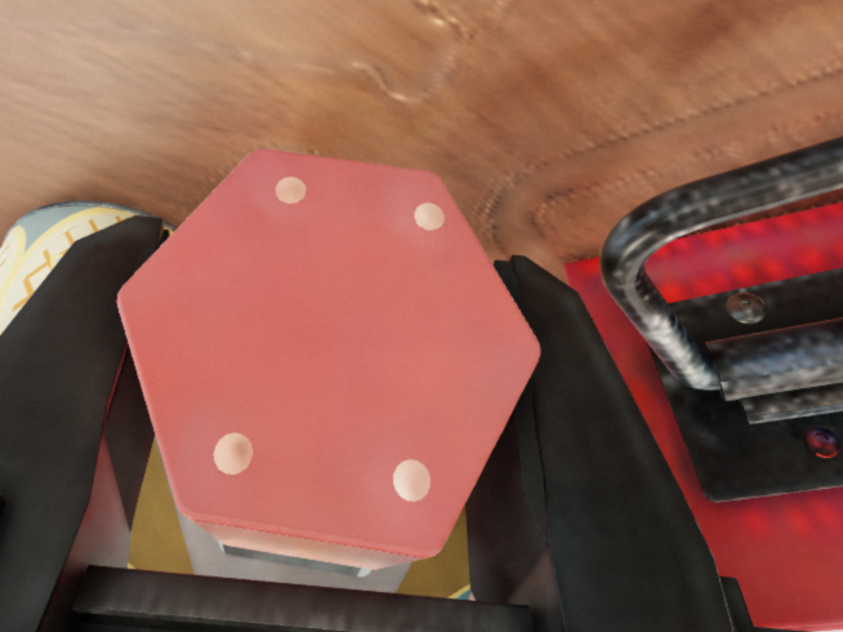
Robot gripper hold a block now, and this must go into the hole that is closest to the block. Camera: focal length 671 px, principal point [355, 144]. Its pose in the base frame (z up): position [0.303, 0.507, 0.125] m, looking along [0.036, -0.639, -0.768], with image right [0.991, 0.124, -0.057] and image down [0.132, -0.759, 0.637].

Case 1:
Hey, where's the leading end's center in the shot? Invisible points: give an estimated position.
[316, 410]
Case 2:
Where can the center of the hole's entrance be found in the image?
[309, 433]
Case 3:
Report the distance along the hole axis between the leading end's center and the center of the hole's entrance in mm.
Hard to tell when looking along the axis: about 14 to 27 mm. A look from the side would help.
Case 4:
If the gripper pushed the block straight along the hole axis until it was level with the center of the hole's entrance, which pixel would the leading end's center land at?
[310, 436]
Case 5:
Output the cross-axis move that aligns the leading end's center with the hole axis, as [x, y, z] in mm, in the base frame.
[-0.2, 0.1, -0.4]
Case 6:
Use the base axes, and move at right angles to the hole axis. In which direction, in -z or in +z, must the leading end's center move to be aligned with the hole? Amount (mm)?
0.4 mm -z
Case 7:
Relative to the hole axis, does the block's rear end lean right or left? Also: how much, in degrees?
1 degree left
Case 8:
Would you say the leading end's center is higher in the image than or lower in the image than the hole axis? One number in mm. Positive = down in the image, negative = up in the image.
+0.5
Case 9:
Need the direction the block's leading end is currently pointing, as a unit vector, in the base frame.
[0.02, -0.96, -0.28]
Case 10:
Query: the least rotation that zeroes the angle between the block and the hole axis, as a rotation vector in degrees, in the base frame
[-3, 0, -1]
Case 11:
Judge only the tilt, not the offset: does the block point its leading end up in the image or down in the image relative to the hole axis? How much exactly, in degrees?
3 degrees up
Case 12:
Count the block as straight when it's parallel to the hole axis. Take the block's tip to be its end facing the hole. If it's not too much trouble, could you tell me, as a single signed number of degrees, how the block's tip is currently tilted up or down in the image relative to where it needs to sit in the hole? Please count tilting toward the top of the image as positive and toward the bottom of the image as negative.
+3°
